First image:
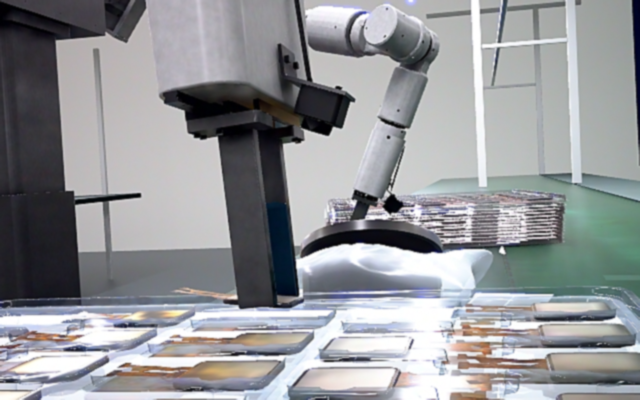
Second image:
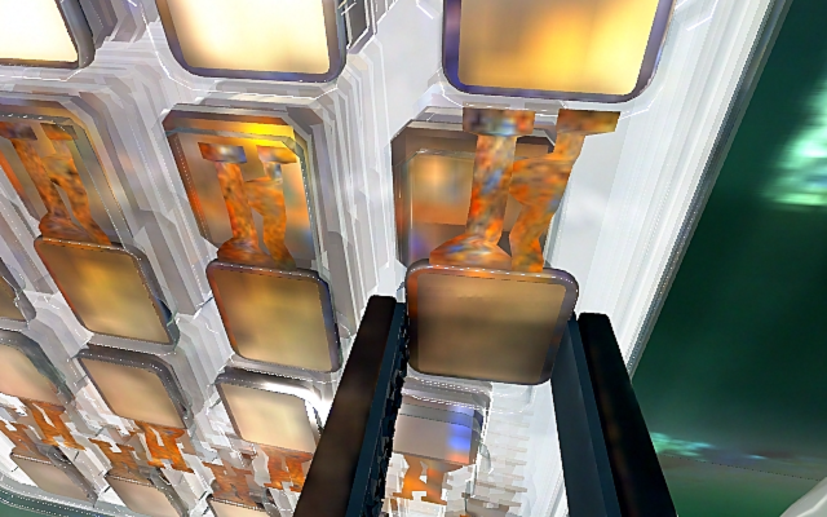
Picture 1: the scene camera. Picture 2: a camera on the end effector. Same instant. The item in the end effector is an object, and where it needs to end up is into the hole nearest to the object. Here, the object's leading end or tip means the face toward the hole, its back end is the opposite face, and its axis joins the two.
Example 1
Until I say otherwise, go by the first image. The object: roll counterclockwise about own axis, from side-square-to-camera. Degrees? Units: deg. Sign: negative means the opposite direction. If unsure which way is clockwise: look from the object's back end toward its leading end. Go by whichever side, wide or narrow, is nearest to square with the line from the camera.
-17

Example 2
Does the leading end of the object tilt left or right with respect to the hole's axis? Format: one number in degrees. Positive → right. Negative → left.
-6

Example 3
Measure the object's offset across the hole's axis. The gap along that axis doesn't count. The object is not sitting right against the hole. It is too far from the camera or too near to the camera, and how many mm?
Too far from the camera, by 3.6 mm.

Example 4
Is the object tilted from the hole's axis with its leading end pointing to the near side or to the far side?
Near side

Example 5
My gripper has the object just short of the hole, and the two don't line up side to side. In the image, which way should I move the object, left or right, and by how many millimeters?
Left, 0.7 mm

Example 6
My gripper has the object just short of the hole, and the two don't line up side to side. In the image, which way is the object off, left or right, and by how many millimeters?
Right, 0.7 mm
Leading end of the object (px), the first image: (264, 302)
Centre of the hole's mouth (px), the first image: (263, 313)
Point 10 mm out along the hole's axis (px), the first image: (262, 294)
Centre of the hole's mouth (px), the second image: (470, 307)
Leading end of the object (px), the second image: (484, 323)
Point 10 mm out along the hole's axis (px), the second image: (464, 339)
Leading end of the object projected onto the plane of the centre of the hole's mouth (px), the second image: (486, 308)
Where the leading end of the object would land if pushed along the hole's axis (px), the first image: (264, 311)

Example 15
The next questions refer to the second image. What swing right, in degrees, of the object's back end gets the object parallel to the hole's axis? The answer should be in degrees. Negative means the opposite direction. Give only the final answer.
-4

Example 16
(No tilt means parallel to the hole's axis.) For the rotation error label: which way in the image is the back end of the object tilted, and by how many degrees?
Right, 4°
